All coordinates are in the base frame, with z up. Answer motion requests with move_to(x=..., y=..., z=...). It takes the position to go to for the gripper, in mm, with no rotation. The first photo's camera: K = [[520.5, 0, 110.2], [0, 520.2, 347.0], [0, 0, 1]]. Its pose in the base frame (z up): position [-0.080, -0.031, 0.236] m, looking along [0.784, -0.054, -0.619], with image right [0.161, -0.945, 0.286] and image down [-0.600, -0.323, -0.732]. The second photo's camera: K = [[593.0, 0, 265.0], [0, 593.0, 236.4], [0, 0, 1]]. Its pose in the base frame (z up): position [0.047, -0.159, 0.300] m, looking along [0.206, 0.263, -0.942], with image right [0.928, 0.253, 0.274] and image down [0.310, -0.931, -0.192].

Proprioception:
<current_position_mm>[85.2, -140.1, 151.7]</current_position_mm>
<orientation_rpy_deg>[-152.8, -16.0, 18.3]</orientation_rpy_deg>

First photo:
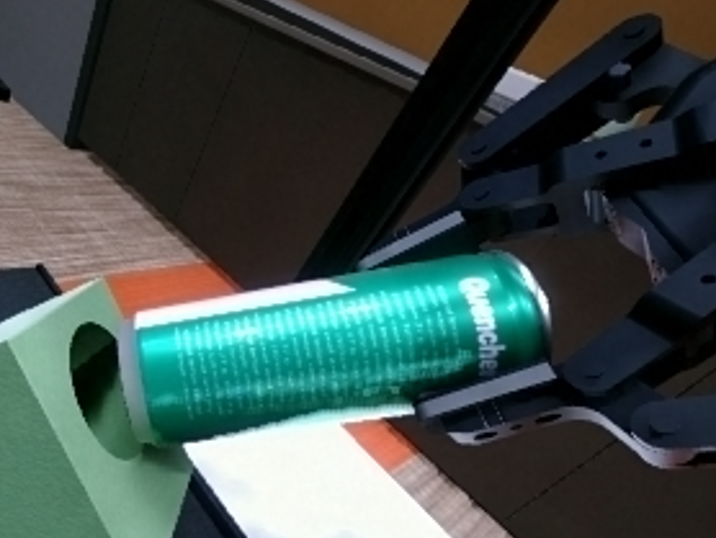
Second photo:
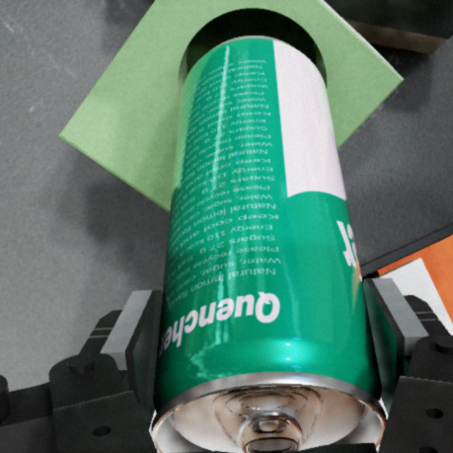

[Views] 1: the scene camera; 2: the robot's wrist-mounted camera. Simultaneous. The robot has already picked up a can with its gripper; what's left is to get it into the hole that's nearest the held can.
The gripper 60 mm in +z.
move_to(x=85.2, y=-140.1, z=211.7)
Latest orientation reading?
[-152.8, -16.0, 18.3]
